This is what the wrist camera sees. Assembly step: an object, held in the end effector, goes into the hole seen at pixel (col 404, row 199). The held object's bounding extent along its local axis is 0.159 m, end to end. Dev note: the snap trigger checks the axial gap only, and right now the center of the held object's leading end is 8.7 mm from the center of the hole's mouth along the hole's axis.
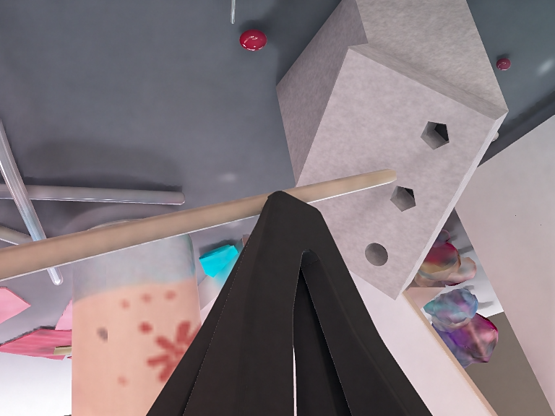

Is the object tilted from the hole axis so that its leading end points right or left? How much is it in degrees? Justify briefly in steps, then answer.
Leading end at [393, 175]
50 mm back along its center line: [302, 196]
If it were straight, that would be at [316, 225]
The difference has a component of 15.8 px left
At about 3.59 px/mm, that's 15.8 / 3.59 = 4.4 mm
Its back end leans asin(4.4 / 50) = 5° that way, so its leading end points right
So: right, 5°

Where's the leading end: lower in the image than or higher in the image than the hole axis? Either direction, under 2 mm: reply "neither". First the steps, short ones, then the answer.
Leading end at [393, 175], hole at [404, 199]
Gap along the axis ≈ 8.7 mm
Pushed straight in, it lands at [403, 169]
Its miss has a component of 29.6 px up in the image
Scale that way ≈ 2.86 px/mm
Offset = 29.6 / 2.86 = 10.3 mm
So: higher

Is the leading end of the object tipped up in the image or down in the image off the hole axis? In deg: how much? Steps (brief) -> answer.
Leading end at [393, 175]
50 mm back along its center line: [302, 196]
If it were straight, that would be at [316, 225]
The difference has a component of 24.8 px up in the image
At about 3.76 px/mm, that's 24.8 / 3.76 = 6.6 mm
Its back end leans asin(6.6 / 50) = 8° that way, so its leading end points down in the image
So: down, 8°

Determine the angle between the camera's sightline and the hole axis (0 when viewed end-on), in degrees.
27°

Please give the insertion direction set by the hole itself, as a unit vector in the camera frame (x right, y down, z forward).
[0.55, -0.30, 0.78]

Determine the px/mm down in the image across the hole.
2.8

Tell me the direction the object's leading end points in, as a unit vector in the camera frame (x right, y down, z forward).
[0.61, -0.15, 0.78]
